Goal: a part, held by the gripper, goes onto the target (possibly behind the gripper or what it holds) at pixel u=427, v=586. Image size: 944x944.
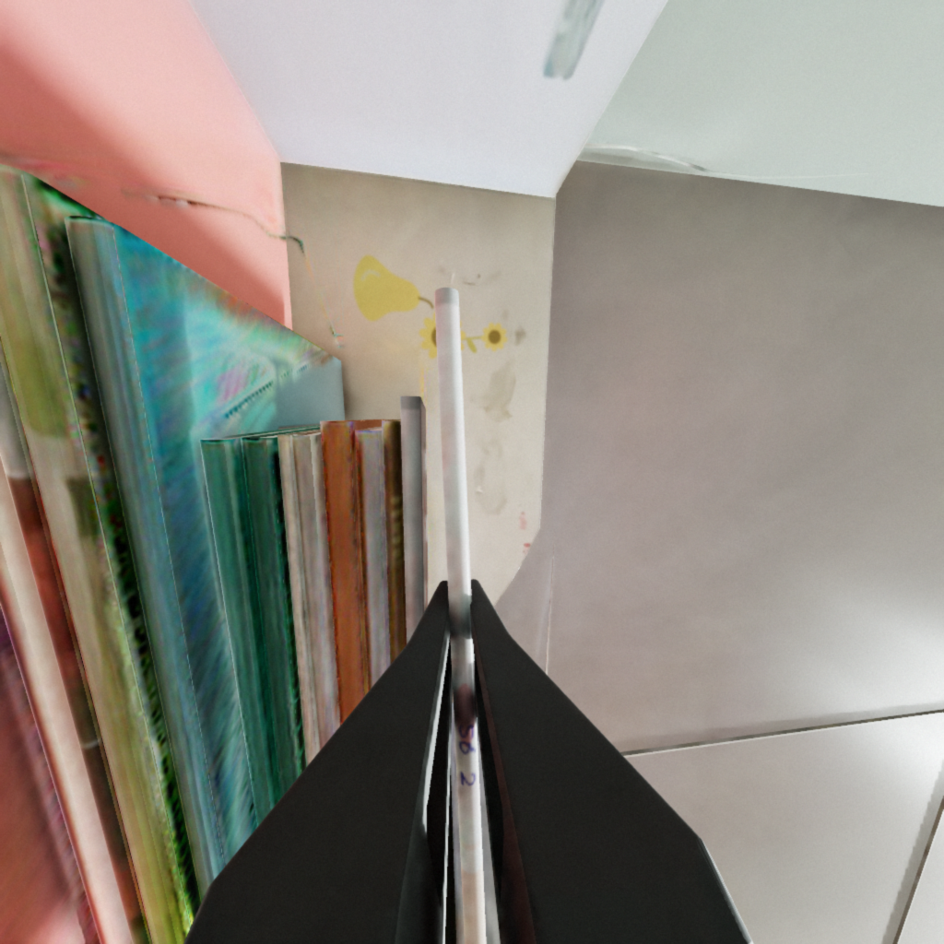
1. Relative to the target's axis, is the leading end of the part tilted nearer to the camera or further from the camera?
further
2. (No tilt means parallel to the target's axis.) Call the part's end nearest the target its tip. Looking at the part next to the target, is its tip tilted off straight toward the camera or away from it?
Its tip is tilted off away from the camera.
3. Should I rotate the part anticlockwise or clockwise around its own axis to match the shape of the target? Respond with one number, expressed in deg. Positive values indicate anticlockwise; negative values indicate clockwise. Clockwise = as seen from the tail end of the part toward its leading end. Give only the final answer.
7
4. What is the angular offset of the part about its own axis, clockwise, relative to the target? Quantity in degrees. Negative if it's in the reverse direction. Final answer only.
7
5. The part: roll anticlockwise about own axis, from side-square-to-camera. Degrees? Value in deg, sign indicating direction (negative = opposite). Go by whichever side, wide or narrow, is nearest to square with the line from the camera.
22
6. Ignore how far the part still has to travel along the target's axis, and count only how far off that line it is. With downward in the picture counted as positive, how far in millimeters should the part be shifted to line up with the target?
+2 mm
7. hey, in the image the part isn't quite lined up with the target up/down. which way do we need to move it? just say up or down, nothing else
down
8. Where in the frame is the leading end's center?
[454, 580]
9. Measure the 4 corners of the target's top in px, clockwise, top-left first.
[422, 395], [426, 408], [429, 650], [428, 921]
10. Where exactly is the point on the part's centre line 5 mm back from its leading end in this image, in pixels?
[463, 579]
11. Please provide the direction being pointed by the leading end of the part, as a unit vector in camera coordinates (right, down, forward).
[-1.00, 0.04, -0.05]
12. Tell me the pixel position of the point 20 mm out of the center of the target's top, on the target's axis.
[460, 584]
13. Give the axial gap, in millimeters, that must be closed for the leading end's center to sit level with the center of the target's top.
14 mm
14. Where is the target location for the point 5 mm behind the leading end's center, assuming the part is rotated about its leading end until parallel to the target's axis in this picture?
[463, 579]
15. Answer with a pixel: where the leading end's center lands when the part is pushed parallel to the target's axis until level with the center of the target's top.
[426, 581]
